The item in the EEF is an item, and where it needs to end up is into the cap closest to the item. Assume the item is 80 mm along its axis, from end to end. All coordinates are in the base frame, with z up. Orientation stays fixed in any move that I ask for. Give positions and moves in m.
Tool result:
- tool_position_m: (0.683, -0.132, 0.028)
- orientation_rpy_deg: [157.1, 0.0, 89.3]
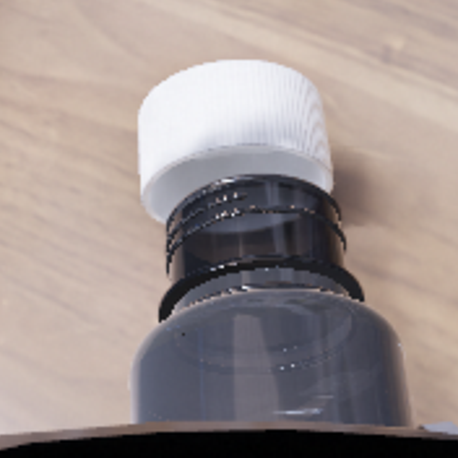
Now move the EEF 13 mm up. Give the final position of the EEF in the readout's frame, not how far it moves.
(0.683, -0.132, 0.041)
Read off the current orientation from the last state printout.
[157.1, 0.0, 89.3]
